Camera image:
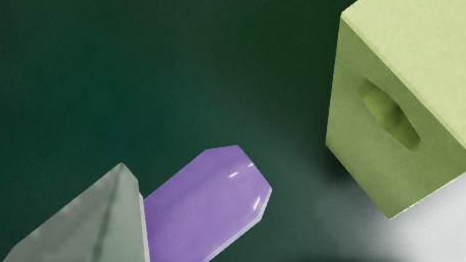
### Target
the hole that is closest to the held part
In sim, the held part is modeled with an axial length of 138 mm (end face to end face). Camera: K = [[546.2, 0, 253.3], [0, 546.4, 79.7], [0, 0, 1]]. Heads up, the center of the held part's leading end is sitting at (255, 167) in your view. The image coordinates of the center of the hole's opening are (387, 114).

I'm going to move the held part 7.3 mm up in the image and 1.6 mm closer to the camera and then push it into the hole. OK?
No. That move goes the wrong way. Shift the held part 7.3 mm down in the image and 1.6 mm closer to the camera. Then slide it straight in.
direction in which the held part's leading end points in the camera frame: [0.78, -0.61, 0.14]
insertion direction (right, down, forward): [0.79, -0.60, 0.13]
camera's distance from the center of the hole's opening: 10.3 cm
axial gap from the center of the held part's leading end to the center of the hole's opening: 25.0 mm
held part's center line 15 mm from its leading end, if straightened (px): (188, 219)
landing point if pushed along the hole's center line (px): (359, 85)
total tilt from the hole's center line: 1°
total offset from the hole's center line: 7.5 mm
